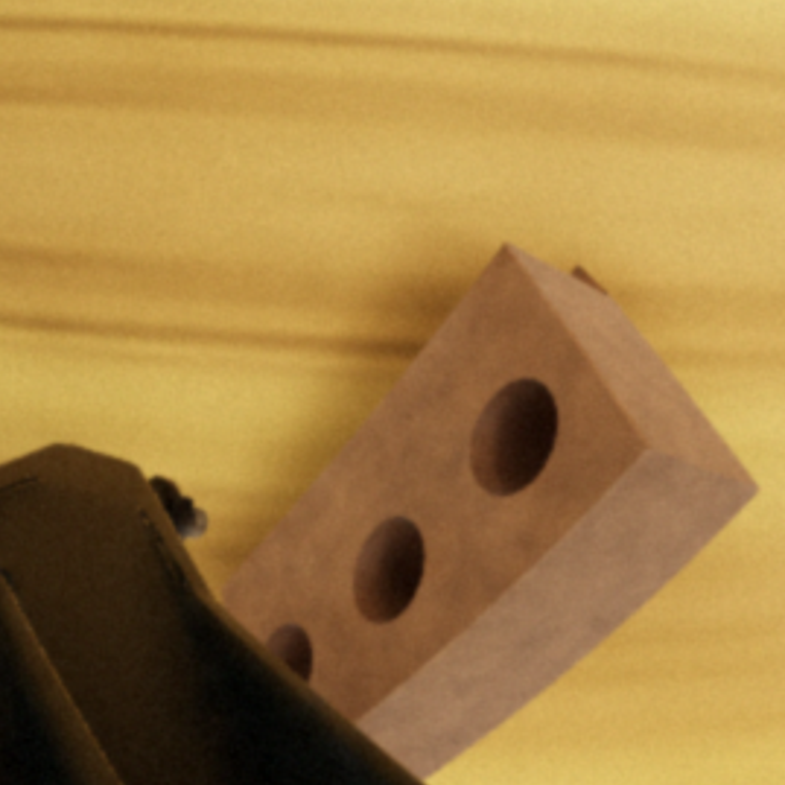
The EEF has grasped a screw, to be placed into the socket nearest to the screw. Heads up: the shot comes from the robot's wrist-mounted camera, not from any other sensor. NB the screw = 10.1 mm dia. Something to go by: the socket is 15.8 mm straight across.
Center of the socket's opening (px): [387, 569]
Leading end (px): [200, 523]
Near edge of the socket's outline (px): [422, 577]
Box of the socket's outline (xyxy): [352, 516, 425, 624]
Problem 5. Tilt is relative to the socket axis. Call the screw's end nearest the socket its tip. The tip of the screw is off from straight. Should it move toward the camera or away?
toward
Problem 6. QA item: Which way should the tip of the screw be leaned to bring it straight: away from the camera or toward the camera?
The tip should be leaned 8.0° toward the camera.
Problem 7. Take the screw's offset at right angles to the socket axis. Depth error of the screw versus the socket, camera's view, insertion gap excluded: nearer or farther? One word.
farther
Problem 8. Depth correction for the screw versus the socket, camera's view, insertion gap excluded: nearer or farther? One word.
nearer
